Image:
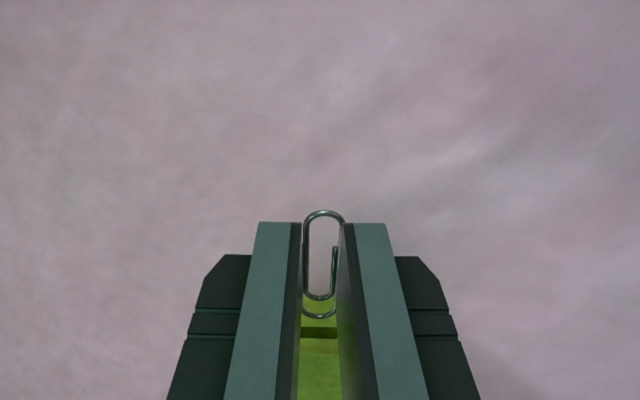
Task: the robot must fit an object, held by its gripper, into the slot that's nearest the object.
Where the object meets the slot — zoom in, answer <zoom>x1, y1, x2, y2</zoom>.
<zoom>230, 160, 470, 400</zoom>
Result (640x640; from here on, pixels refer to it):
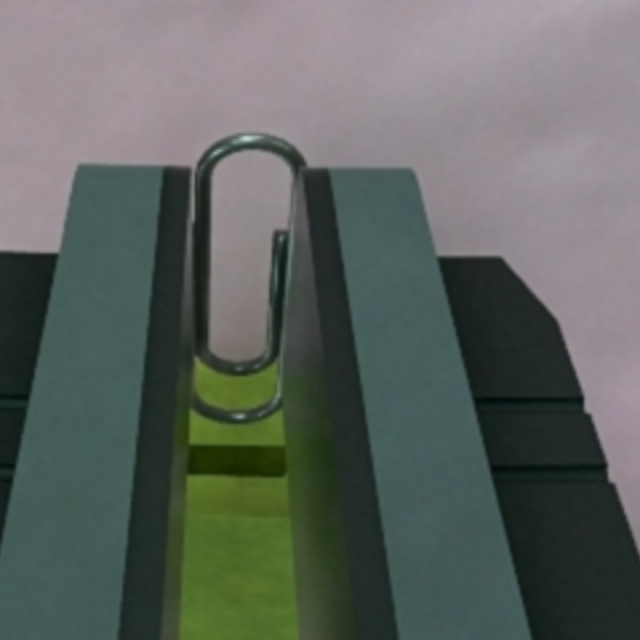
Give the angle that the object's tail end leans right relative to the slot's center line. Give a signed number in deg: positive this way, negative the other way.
12
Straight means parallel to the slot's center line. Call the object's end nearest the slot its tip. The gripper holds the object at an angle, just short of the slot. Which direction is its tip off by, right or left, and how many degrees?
Left, 12 degrees
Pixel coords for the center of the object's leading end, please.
[234, 421]
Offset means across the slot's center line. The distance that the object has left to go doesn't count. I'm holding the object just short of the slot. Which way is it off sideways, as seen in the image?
Right.
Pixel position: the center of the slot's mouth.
[232, 460]
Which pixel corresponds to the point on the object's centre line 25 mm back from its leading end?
[244, 177]
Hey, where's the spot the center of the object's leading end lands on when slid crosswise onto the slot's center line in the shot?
[208, 392]
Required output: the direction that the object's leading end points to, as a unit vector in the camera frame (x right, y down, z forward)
[-0.03, 0.77, 0.64]
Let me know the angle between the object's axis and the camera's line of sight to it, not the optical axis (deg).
34°
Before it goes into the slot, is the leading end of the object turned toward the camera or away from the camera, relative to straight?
away
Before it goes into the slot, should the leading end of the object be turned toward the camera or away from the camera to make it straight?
toward
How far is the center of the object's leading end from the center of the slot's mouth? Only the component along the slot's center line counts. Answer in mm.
9 mm
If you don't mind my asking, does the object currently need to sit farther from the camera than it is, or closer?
farther
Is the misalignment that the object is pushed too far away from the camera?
No
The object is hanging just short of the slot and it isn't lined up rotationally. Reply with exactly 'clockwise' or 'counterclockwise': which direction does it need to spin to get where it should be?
clockwise
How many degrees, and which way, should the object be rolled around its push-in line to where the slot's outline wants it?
9° clockwise.
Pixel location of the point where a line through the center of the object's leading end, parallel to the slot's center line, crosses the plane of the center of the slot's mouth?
[257, 489]
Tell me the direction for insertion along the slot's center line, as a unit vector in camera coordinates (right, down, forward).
[0.20, 0.76, 0.62]
